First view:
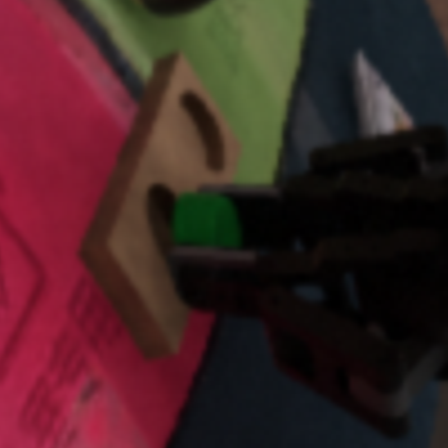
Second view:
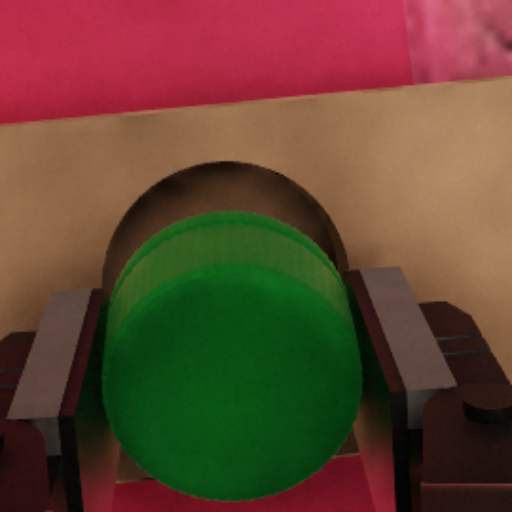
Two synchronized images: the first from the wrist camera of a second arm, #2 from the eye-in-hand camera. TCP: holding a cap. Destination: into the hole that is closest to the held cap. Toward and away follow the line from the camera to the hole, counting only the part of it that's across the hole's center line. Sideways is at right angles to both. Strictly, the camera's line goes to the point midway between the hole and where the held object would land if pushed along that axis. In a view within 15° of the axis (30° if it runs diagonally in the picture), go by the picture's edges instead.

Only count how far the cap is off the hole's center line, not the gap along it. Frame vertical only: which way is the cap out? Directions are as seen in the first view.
Toward the bottom
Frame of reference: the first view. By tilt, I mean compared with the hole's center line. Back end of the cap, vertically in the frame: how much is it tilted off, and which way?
18°, down
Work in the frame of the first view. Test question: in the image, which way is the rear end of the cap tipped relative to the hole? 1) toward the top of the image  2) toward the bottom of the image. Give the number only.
2
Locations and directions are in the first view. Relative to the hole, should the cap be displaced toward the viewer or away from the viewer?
Toward the viewer
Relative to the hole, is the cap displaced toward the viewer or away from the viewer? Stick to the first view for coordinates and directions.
Away from the viewer
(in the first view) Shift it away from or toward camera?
Toward
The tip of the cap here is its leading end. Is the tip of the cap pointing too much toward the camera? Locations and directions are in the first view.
Yes
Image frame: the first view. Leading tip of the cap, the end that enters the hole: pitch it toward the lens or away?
Away
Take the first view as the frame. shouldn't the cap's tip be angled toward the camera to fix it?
no
